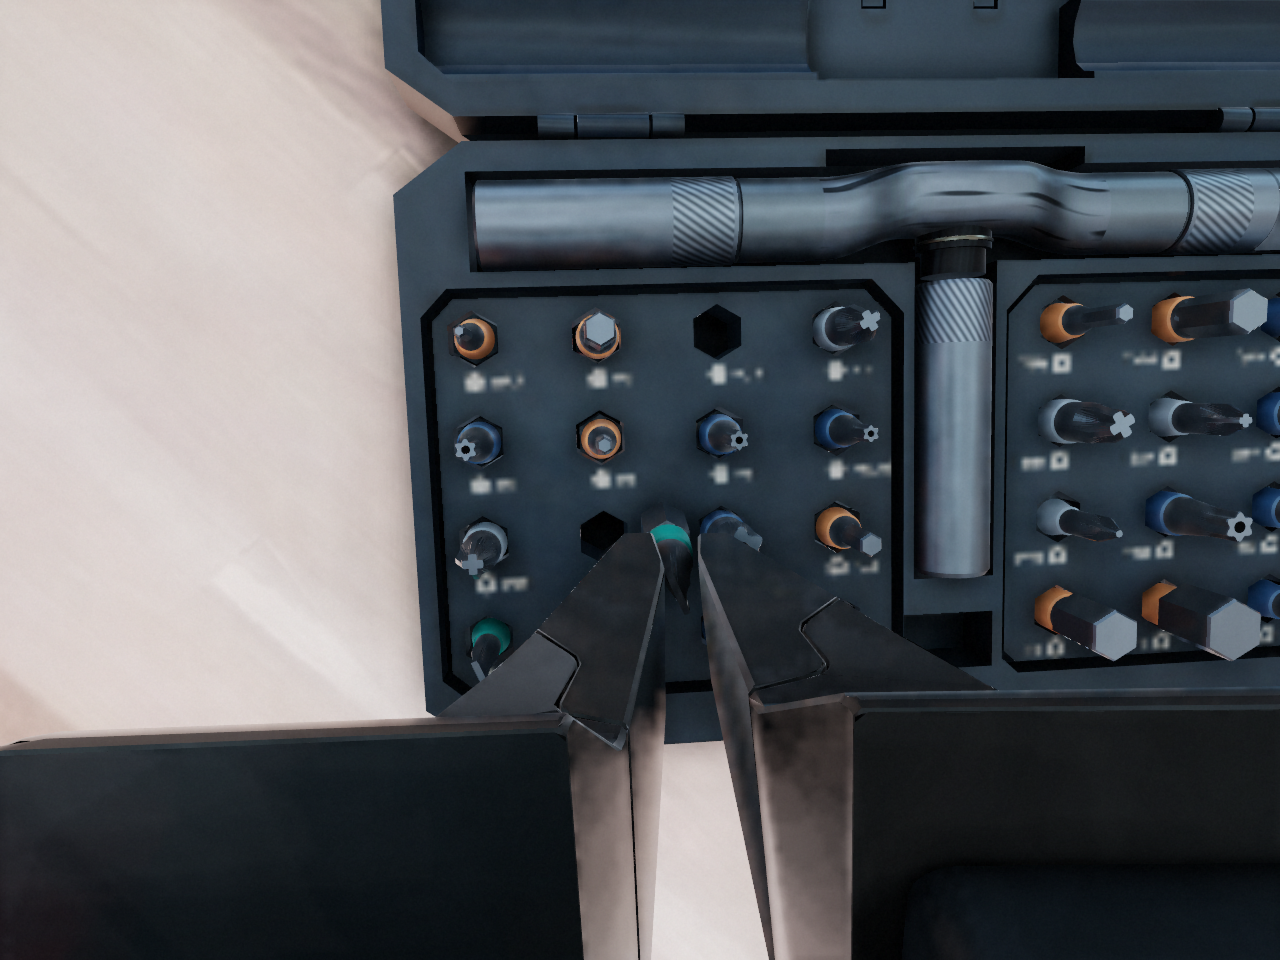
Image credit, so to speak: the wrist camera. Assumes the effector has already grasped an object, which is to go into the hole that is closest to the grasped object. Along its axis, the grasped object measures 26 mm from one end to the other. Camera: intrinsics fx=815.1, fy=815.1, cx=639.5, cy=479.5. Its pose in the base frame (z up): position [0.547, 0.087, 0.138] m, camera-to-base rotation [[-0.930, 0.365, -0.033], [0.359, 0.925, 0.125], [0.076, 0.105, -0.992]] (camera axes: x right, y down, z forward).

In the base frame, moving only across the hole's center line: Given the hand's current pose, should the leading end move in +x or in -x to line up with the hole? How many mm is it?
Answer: +x, 9 mm

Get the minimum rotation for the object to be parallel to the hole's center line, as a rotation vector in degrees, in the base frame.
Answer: [9, -5, 0]

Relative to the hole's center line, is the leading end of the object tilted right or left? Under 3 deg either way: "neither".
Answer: neither

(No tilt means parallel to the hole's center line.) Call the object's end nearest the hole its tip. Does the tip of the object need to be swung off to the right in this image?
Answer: No.

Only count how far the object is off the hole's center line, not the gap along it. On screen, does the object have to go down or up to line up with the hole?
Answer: Down

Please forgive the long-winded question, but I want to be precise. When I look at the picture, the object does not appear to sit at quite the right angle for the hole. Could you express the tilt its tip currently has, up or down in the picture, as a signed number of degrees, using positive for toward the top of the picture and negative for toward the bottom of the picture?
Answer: +10°

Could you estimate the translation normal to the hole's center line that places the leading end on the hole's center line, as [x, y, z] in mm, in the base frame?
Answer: [8.8, -1.0, 0.0]

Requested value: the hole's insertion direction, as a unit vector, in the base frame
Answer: [0.00, 0.00, -1.00]
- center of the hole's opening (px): (604, 537)
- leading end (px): (662, 523)
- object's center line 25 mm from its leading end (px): (677, 591)
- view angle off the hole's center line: 10 deg
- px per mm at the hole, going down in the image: 6.6
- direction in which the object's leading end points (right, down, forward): [-0.05, -0.27, 0.96]
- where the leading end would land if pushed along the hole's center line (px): (661, 521)
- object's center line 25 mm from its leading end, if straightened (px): (683, 556)
